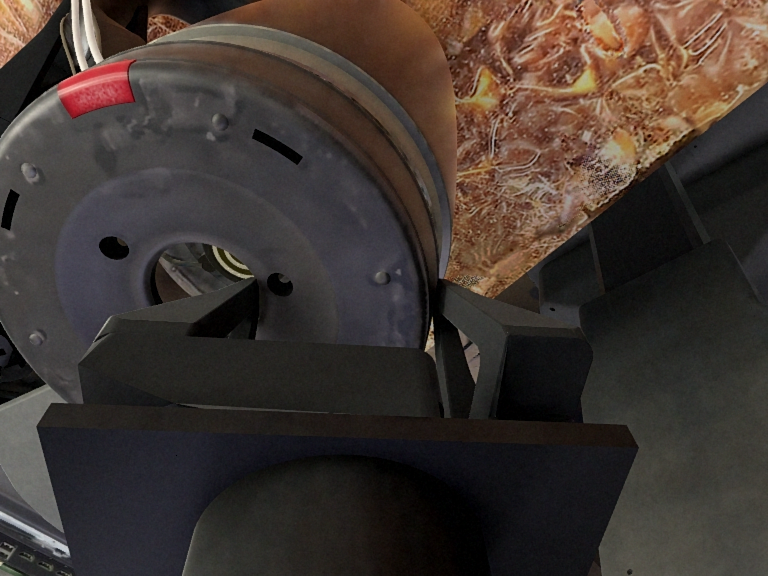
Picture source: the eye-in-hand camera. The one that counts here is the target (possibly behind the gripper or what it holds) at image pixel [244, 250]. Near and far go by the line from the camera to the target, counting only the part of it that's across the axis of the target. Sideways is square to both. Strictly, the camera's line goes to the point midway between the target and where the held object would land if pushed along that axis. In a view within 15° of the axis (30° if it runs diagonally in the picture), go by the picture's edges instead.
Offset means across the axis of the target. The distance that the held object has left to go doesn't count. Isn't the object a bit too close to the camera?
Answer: No
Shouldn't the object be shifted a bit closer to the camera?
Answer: Yes
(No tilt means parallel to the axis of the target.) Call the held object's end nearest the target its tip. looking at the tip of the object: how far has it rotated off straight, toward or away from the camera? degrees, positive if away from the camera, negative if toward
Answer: +6.2°
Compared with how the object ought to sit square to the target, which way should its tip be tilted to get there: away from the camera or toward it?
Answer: Toward it
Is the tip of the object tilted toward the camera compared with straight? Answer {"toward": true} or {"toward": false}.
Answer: {"toward": false}
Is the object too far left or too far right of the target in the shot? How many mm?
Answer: Left, 1.8 mm
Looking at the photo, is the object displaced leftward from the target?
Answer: Yes
